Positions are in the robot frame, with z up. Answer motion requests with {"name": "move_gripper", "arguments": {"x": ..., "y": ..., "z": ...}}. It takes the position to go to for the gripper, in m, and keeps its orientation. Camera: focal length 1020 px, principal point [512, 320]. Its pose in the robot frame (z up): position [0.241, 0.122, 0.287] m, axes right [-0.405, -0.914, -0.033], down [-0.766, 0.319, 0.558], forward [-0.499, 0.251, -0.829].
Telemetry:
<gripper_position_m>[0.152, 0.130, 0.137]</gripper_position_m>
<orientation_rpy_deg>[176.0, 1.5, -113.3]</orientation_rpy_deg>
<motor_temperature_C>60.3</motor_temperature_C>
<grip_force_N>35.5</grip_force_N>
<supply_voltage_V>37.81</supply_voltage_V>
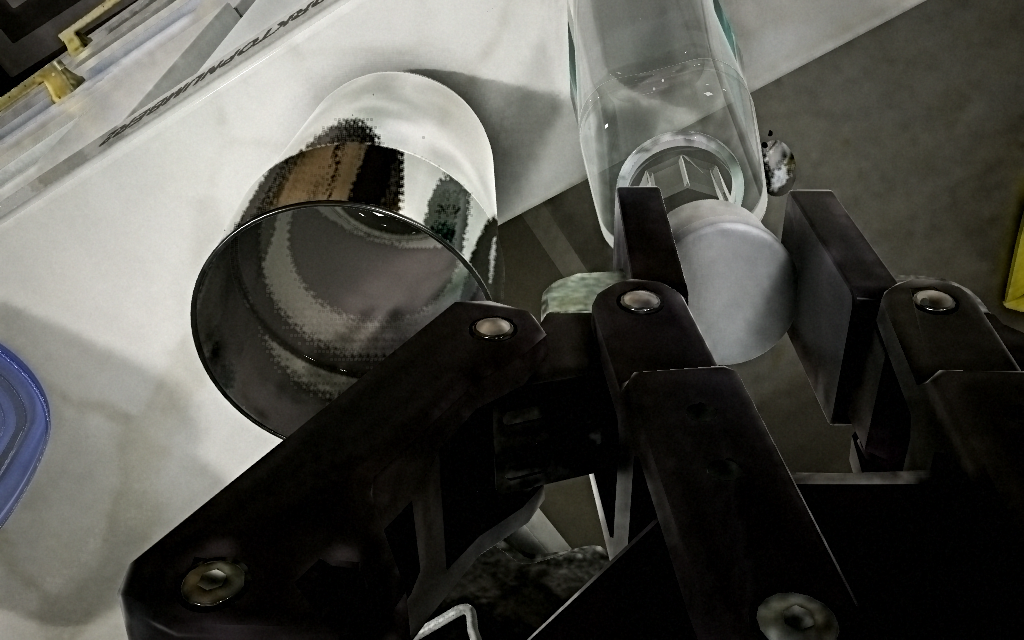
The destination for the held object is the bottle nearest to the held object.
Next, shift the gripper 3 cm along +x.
{"name": "move_gripper", "arguments": {"x": 0.182, "y": 0.130, "z": 0.137}}
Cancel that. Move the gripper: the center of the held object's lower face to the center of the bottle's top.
{"name": "move_gripper", "arguments": {"x": 0.154, "y": 0.131, "z": 0.126}}
